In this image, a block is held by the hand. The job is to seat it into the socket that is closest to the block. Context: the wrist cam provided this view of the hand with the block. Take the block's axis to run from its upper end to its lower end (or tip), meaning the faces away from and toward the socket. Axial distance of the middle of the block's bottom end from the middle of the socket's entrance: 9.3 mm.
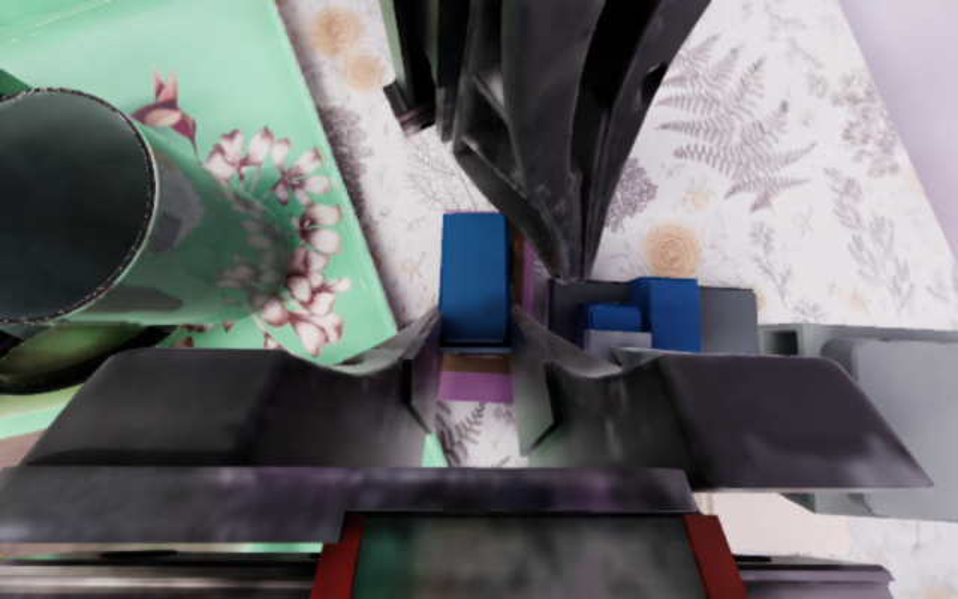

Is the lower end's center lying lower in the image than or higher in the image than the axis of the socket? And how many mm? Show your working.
Lower end at (476, 289), socket at (483, 295)
Gap along the axis ≈ 9.3 mm
Pushed straight in, it lands at (476, 292)
Its miss has a component of 2.7 px up in the image
Scale that way ≈ 1.84 px/mm
Offset = 2.7 / 1.84 = 1.5 mm
Answer: higher, 1.5 mm
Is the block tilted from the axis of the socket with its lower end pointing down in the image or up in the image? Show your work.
Lower end at (476, 289)
20 mm back along its center line: (475, 275)
If it were straight, that would be at (475, 283)
The difference has a component of 8.0 px up in the image
At about 2.23 px/mm, that's 8.0 / 2.23 = 3.6 mm
Its upper end leans asin(3.6 / 20) = 10° that way, so its lower end points down in the image
Answer: down
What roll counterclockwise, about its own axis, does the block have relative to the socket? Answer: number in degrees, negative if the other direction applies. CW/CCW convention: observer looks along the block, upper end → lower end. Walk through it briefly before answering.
Across its lower end, its midline runs from (445, 289) to (507, 289)
Matched to the socket, that would run from (445, 288) to (507, 291)
So it's rolled about 2° counterclockwise
Answer: 2
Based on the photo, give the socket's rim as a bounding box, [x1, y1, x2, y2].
[448, 234, 517, 358]
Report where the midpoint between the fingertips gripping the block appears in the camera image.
(475, 299)
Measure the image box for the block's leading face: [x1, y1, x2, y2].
[442, 233, 509, 353]
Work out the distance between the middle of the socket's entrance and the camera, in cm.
16.1 cm
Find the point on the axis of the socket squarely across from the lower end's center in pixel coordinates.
(483, 292)
